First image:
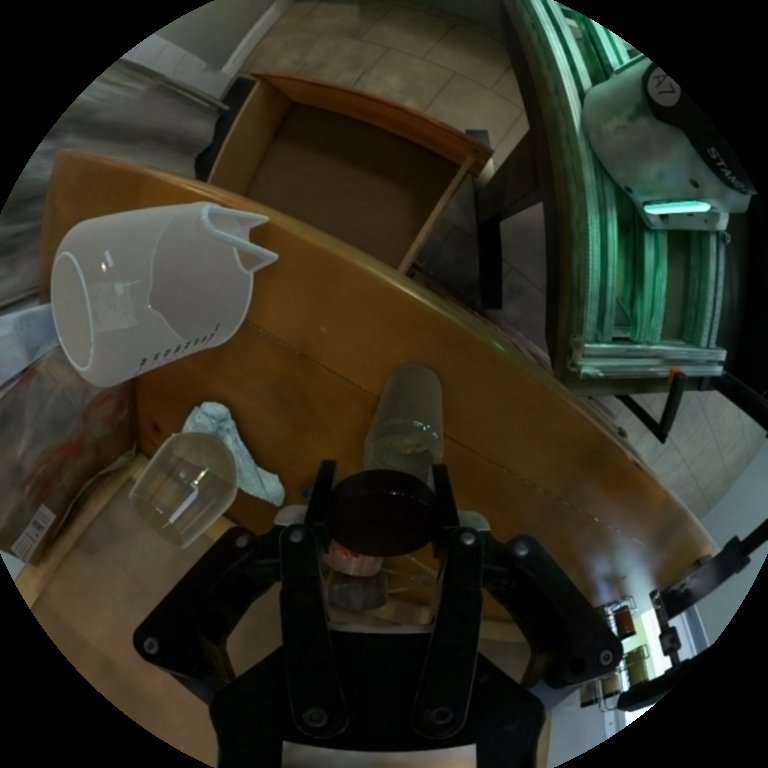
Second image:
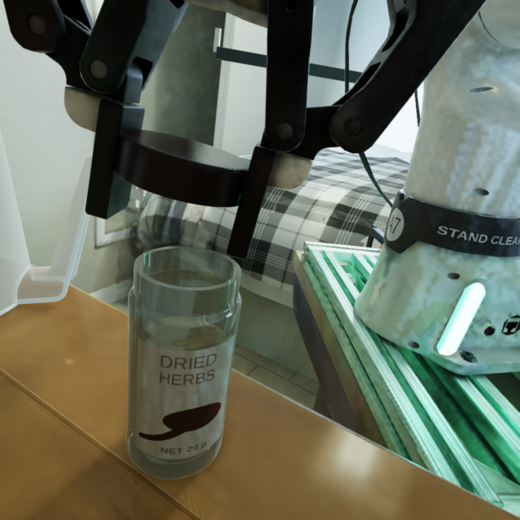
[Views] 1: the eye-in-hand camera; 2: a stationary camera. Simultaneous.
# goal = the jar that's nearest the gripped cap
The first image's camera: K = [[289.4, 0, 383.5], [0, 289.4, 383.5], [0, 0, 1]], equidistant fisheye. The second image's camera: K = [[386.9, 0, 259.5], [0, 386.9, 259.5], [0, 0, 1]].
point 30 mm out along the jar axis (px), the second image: (196, 184)
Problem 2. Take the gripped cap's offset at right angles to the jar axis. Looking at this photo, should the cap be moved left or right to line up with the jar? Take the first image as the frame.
It should be moved right.
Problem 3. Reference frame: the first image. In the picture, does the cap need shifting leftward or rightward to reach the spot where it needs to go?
It needs shifting rightward.
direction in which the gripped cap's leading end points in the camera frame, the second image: [-0.28, 0.89, 0.37]
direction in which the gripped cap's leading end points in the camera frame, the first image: [0.01, -0.43, 0.90]
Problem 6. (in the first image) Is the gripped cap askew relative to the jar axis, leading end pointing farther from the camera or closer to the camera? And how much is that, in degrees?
1 degree farther
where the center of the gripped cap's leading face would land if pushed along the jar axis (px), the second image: (177, 261)
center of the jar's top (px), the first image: (401, 466)
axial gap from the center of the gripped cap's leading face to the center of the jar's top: 29.2 mm
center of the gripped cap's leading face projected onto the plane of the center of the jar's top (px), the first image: (391, 462)
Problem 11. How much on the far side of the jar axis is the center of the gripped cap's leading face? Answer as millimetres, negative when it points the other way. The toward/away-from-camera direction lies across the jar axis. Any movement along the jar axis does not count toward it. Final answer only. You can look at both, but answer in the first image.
-1.6
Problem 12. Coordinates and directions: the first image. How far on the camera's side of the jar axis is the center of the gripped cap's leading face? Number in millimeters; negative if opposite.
1.6
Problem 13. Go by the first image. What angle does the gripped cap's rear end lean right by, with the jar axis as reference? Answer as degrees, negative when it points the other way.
8
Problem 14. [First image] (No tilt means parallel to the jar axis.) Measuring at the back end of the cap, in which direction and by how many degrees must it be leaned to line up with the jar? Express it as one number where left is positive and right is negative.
+8°
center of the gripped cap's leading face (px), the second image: (182, 183)
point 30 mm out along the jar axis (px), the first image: (393, 513)
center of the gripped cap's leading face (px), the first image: (382, 507)
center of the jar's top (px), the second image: (189, 265)
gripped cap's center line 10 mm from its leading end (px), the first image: (382, 526)
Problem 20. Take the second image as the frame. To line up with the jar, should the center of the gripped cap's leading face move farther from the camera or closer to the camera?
closer
